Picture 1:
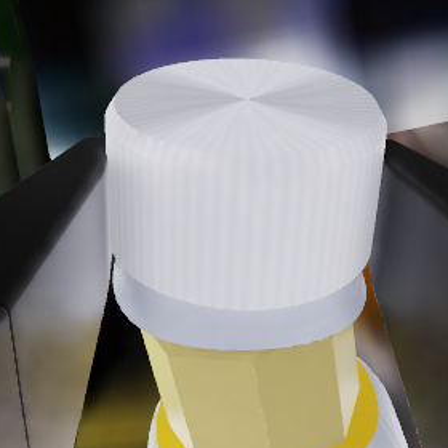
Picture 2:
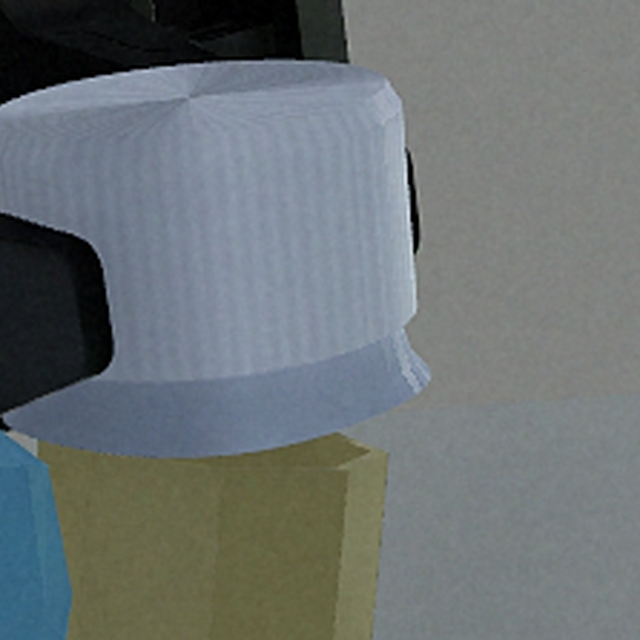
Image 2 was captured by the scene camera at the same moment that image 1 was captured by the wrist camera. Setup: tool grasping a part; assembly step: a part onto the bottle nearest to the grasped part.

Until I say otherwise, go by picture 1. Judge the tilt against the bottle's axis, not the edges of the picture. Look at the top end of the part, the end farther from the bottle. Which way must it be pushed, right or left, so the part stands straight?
Left
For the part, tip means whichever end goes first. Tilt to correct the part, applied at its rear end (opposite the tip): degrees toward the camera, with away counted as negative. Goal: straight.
-2.4°
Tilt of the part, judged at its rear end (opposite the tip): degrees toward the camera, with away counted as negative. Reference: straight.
2.4°
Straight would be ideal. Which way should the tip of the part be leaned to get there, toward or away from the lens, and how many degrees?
Toward the lens, 2.4°
